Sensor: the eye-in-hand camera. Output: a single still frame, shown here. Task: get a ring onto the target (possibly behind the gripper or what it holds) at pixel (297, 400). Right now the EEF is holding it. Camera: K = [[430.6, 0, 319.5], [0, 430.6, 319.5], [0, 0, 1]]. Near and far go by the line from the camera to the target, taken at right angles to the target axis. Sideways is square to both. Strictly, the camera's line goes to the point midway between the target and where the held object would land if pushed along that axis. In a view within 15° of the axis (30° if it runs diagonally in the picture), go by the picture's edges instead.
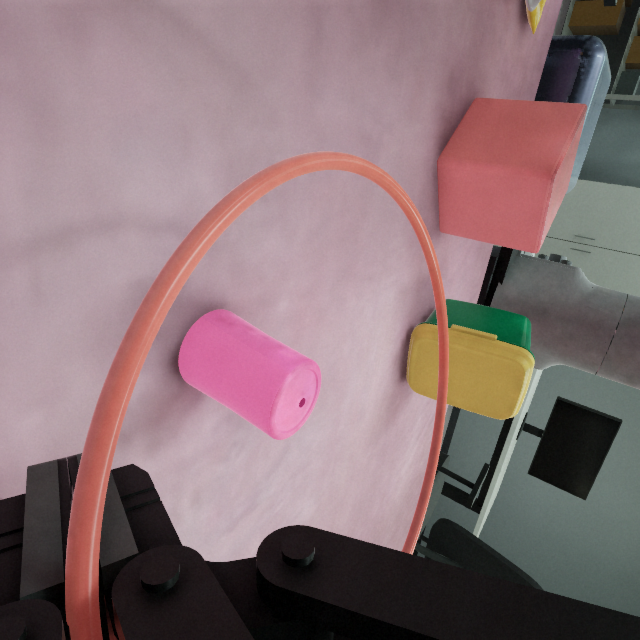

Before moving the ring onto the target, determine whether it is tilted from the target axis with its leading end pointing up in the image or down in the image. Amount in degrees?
down, 11°

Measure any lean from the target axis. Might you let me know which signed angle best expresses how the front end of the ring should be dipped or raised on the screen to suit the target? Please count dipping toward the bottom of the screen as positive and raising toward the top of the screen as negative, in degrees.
-11°

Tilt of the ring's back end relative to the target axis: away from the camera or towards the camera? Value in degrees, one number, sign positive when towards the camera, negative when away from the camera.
9

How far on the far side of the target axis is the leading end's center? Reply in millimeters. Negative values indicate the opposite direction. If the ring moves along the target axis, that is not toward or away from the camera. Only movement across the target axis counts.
-11

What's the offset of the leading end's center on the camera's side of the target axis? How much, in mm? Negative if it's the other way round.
11

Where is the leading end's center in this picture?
(346, 437)

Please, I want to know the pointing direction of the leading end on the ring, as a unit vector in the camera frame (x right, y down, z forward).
[-0.82, -0.09, 0.57]

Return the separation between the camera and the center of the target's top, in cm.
14.1 cm

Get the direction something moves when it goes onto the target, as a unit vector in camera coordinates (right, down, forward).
[-0.81, -0.31, 0.49]

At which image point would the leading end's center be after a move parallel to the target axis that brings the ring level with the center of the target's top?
(277, 400)

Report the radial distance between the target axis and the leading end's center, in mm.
12 mm
